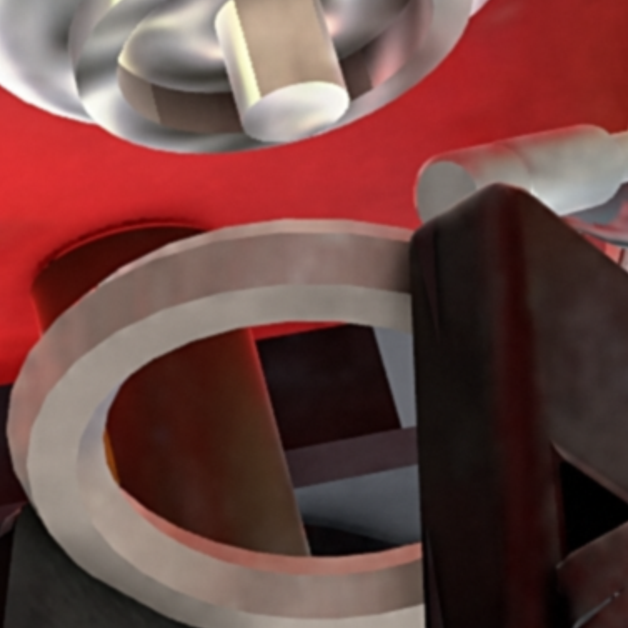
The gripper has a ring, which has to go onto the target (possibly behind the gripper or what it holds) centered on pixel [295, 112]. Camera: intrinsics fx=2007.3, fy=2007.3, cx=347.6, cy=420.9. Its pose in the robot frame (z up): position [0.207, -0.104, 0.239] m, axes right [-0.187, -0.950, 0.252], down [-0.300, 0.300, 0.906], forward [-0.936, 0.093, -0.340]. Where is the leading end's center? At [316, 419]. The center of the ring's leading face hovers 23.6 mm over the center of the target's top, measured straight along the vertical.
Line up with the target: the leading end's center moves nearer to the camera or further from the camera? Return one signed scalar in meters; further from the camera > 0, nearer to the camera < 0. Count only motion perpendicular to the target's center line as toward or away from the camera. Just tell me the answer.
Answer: 0.0006
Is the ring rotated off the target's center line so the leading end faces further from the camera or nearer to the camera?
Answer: Further
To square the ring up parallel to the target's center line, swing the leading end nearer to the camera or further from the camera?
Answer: Nearer
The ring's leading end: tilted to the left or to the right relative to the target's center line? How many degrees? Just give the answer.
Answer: Right, 12 degrees
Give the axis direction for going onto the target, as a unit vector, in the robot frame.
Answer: [0.00, 0.00, -1.00]
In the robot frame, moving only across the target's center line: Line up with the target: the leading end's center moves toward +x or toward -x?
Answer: -x
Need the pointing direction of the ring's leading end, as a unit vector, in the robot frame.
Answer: [-0.37, -0.17, -0.91]
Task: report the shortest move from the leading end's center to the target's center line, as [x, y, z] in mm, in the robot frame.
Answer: [-1.1, -4.4, 0.0]
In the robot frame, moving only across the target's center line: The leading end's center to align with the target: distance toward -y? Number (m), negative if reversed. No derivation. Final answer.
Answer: 0.0044
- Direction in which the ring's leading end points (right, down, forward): [0.00, -0.76, 0.64]
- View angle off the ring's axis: 50 degrees
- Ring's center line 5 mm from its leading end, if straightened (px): [334, 487]
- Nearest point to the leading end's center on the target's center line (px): [379, 405]
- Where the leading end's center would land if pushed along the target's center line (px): [235, 125]
